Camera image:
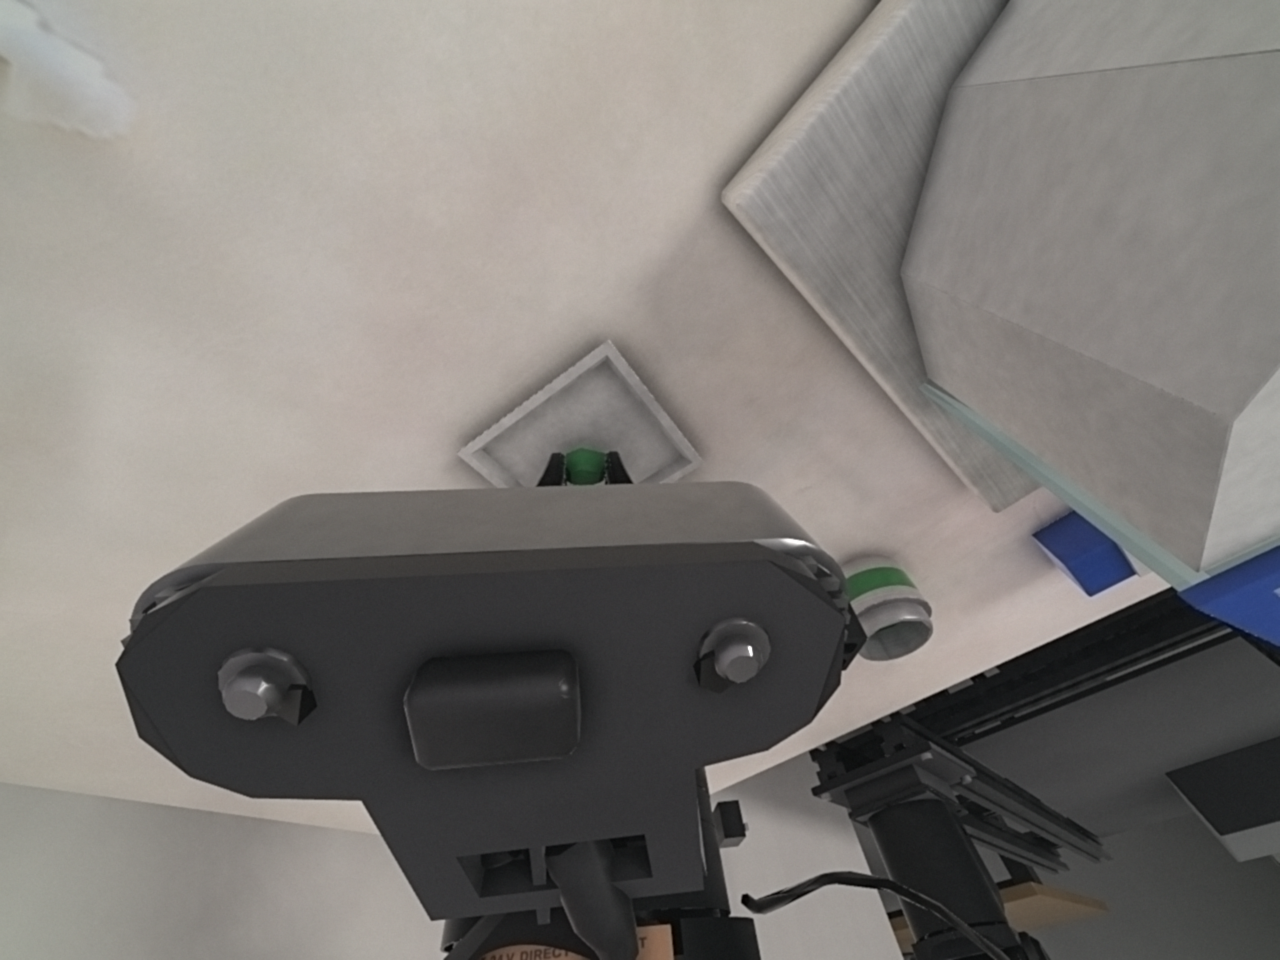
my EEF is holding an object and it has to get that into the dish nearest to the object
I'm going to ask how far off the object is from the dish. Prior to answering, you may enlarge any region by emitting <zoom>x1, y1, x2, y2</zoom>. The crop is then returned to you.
<zoom>330, 230, 760, 660</zoom>
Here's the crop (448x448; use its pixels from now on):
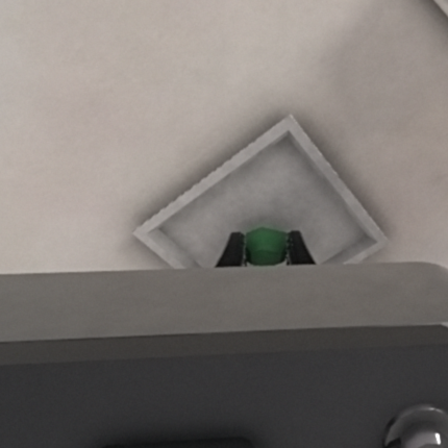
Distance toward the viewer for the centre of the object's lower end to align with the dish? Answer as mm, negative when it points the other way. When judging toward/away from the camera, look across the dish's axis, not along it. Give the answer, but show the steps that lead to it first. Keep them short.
Leading end at (265, 238), dish at (265, 238)
Gap along the axis ≈ 4.6 mm
Pushed straight in, it lands at (265, 232)
Its miss has a component of 5.9 px toward the viewer
Scale that way ≈ 1.91 px/mm
Offset = 5.9 / 1.91 = 3.1 mm
=> -3.1
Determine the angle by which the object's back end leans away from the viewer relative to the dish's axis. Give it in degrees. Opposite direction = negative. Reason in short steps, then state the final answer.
If it were straight, the object would be seen about 35° from end-on
It's seen about 39° from end-on
Its back end leans 39 - 35 = 4° away from the viewer, so its leading end points toward the viewer
=> 4
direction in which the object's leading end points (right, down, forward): [-0.09, -0.67, 0.74]
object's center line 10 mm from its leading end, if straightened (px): (265, 252)
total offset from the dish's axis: 3.1 mm
